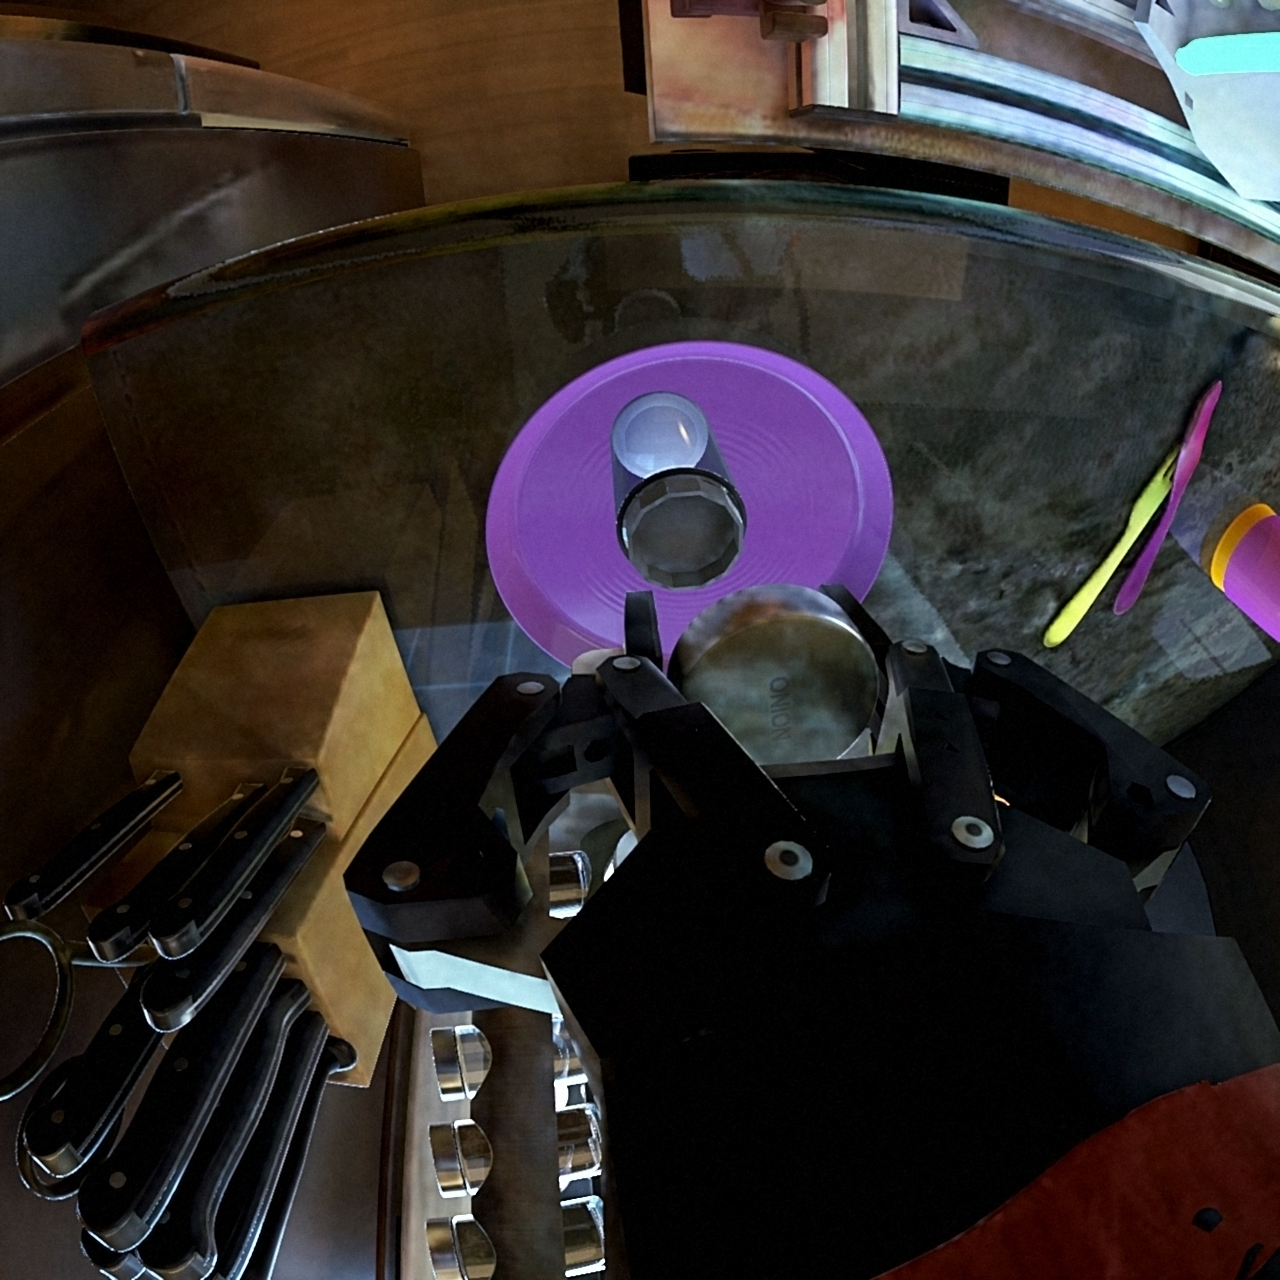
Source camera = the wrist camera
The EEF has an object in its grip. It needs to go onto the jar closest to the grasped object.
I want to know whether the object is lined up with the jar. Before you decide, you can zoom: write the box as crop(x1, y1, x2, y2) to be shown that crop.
crop(460, 350, 1000, 890)
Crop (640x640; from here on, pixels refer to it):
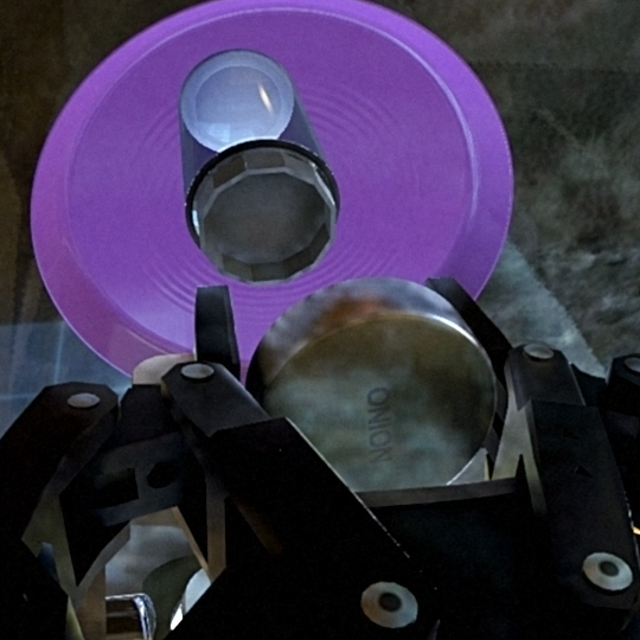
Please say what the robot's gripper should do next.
Swing the object's rear end 3.0° left and 10.2° farther from the camera, pivoting on its leading end. Shift the object 11.1 mm left and 9.5 mm farther from the camera. Then guide it straight on.
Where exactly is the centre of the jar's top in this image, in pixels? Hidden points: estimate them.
(268, 229)
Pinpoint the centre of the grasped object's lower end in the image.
(362, 384)
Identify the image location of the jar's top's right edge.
(336, 210)
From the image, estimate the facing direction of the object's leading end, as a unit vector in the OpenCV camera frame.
[-0.06, -0.50, 0.87]
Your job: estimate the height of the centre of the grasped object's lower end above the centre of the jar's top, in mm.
73.3
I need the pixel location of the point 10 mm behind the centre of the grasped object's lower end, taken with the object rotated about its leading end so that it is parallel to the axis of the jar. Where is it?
(374, 424)
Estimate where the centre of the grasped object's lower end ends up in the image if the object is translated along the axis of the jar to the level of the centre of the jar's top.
(300, 188)
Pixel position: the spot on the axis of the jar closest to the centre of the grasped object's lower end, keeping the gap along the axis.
(313, 433)
